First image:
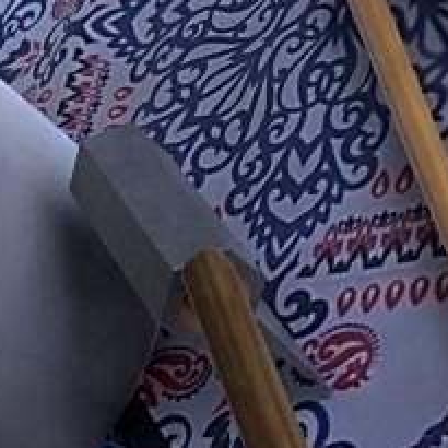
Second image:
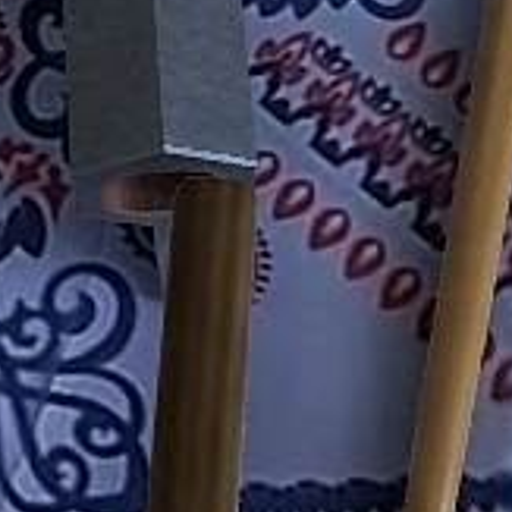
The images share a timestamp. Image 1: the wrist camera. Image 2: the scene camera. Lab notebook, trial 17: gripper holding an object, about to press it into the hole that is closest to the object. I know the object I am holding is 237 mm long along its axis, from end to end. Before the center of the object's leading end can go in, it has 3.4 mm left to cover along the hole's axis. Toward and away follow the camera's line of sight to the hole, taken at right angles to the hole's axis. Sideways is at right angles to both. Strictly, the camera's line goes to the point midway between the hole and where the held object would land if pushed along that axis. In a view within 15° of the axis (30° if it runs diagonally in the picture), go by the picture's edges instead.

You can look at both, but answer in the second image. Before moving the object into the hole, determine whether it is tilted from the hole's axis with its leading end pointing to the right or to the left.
Right

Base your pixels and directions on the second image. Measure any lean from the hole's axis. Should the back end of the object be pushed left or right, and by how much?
Right, 8°

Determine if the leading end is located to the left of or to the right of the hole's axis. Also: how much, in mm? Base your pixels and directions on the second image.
Right, 4.5 mm

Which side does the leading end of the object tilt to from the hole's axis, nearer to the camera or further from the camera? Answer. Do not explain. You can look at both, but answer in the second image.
Further

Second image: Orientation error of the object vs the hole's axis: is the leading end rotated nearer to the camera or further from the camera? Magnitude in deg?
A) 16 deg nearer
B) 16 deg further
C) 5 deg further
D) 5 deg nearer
C

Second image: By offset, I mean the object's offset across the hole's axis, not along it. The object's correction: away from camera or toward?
Away from the camera.

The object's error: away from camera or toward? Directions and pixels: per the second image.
Toward the camera.

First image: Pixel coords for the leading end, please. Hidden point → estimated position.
(206, 267)

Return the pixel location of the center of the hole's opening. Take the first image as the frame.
(213, 301)

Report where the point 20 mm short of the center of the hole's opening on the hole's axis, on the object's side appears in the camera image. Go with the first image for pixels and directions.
(264, 371)

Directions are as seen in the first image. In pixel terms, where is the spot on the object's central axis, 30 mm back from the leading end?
(254, 391)

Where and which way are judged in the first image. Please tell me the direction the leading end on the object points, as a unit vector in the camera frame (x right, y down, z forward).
[-0.30, -0.67, 0.68]

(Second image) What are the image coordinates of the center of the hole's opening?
(164, 192)

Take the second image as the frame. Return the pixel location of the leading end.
(216, 191)

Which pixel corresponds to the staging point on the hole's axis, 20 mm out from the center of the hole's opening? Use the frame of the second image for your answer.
(180, 408)

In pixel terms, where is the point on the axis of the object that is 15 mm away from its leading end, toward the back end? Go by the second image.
(203, 357)

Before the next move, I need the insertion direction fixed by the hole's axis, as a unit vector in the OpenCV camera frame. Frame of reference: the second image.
[-0.07, -0.93, 0.36]

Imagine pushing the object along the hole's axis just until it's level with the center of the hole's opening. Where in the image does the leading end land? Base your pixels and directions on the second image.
(213, 154)

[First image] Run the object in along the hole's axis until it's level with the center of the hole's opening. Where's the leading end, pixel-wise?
(197, 255)
